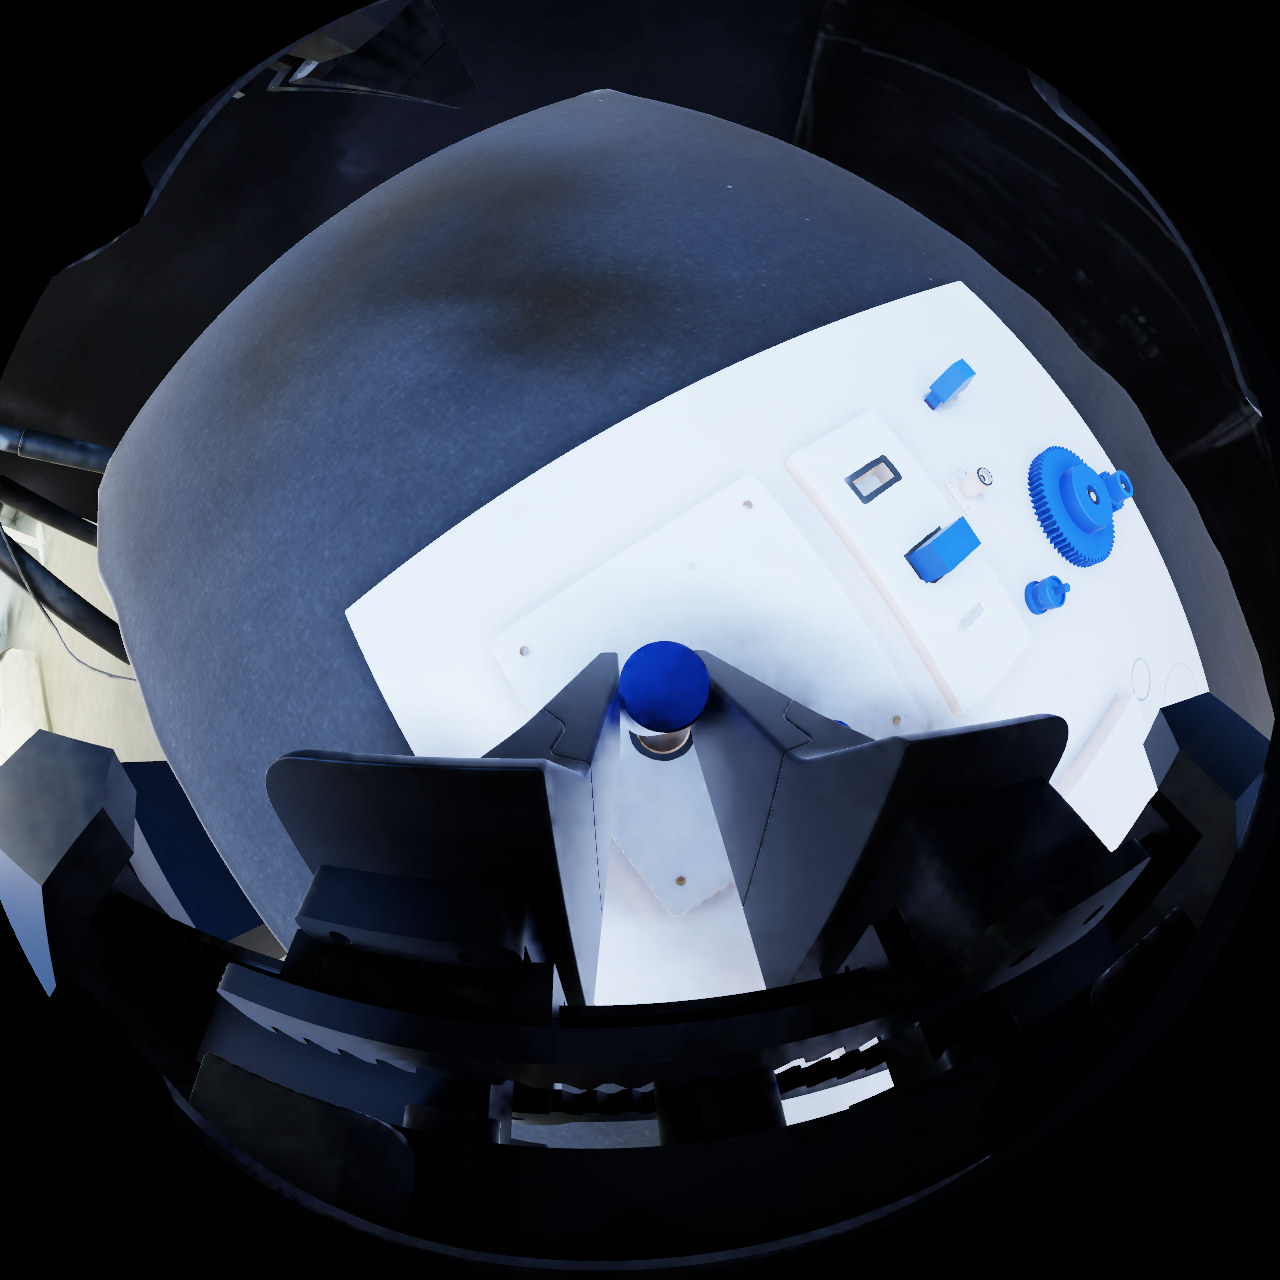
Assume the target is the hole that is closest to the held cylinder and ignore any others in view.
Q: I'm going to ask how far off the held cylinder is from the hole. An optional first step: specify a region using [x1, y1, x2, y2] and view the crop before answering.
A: [550, 600, 730, 780]
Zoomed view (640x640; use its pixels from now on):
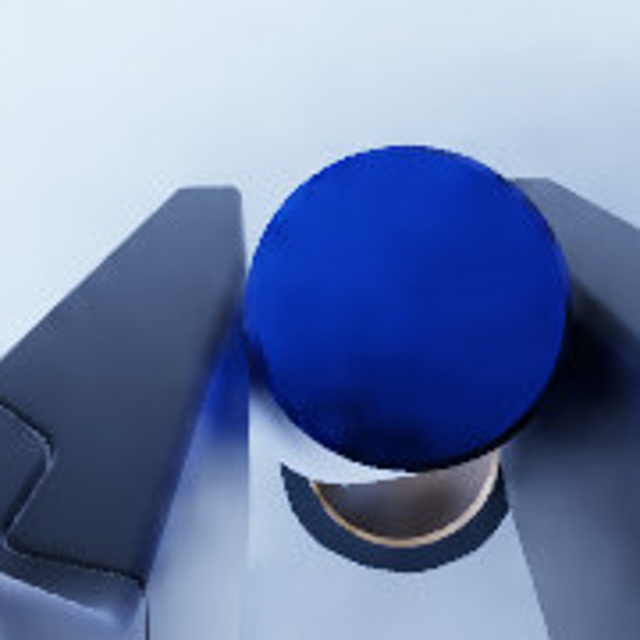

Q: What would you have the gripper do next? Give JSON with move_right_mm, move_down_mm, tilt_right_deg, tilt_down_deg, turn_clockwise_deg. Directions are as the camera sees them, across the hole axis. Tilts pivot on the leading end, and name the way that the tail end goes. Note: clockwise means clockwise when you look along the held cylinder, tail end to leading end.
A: {"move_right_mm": 5.0, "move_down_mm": 6.1, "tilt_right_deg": -4, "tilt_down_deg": 4, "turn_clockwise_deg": 0}

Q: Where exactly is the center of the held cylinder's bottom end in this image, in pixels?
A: [344, 380]

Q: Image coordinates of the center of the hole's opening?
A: [403, 450]

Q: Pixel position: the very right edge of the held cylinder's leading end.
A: [448, 380]

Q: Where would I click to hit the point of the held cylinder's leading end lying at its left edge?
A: [240, 379]

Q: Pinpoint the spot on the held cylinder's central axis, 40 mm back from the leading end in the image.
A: [390, 324]

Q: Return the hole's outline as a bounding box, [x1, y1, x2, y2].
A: [305, 352, 499, 547]

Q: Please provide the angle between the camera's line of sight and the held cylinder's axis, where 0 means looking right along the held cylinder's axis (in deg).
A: 6 deg

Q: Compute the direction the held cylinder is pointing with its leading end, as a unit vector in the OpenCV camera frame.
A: [-0.05, 0.21, 0.98]

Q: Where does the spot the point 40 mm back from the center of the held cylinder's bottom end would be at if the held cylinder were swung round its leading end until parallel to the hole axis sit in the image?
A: [340, 376]

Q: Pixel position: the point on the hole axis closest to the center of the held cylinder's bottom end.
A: [409, 458]

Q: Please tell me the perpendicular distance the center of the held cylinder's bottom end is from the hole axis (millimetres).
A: 7.9 mm

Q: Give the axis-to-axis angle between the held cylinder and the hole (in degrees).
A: 6 deg
